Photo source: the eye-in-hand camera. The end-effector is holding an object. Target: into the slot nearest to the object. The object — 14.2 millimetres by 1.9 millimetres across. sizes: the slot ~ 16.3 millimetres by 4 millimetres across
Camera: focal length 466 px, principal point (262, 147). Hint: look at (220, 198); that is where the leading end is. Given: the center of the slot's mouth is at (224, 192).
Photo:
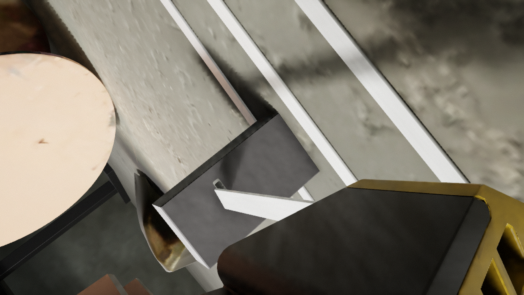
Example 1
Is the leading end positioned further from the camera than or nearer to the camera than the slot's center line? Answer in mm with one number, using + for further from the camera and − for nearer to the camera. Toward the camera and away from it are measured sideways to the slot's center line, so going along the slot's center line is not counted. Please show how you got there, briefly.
Leading end at (220, 198), slot at (224, 192)
Gap along the axis ≈ 4.2 mm
Pushed straight in, it lands at (219, 198)
Its miss has a component of 4.8 px nearer to the camera
Scale that way ≈ 1.53 px/mm
Offset = 4.8 / 1.53 = 3.1 mm
Final answer: -3.1
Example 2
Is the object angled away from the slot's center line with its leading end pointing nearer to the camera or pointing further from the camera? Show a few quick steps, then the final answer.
If it were straight, the object would be seen about 16° from end-on
It's seen about 21° from end-on
Its back end leans 21 - 16 = 5° further from the camera, so its leading end points nearer to the camera
Final answer: Nearer
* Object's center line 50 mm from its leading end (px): (255, 204)
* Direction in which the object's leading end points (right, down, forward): [-0.44, 0.03, 0.90]
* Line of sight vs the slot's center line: 16°
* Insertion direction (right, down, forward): [-0.36, 0.06, 0.93]
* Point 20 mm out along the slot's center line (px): (234, 193)
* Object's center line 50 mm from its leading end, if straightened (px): (247, 202)
